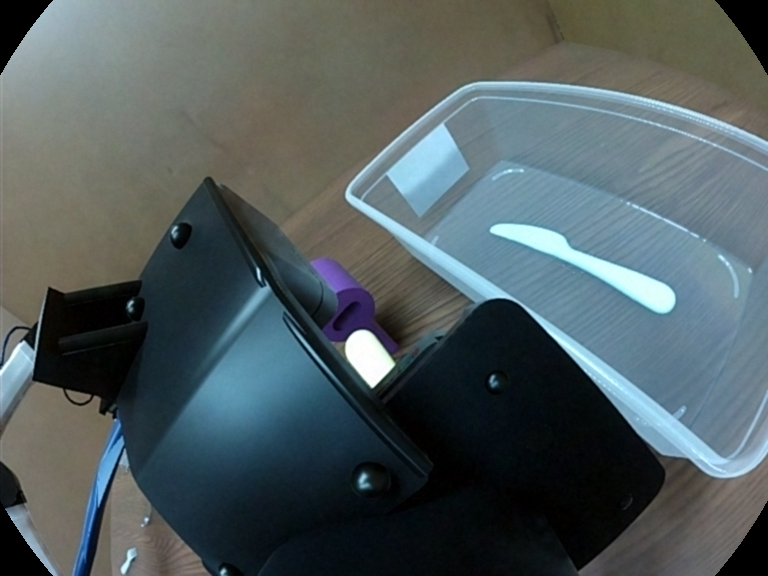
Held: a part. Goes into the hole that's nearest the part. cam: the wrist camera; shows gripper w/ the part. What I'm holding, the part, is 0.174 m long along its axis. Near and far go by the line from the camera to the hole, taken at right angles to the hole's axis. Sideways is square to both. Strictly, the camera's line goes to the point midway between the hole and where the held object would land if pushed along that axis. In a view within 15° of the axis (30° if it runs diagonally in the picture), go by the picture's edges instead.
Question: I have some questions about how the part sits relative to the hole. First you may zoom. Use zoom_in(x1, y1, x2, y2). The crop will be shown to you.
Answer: zoom_in(300, 270, 430, 400)
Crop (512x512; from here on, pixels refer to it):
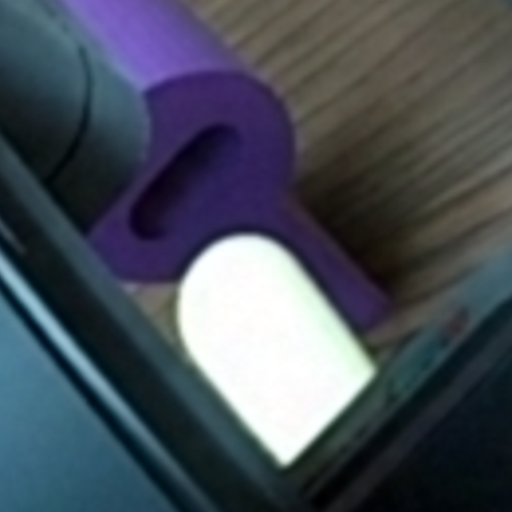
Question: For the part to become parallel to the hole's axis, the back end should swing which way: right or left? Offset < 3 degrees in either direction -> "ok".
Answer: ok
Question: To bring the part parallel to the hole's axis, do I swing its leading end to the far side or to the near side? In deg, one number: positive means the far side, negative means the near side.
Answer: 1.2
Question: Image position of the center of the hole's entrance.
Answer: (185, 183)
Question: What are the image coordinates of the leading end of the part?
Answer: (207, 262)
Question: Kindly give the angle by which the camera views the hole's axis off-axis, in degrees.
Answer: 41.2
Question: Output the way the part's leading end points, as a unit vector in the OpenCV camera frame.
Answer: [-0.52, -0.45, 0.73]
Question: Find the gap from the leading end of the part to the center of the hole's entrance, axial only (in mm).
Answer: 22
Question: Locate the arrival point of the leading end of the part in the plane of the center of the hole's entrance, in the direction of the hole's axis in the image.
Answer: (155, 194)
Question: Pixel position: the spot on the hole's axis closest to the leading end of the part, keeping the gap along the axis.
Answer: (239, 249)
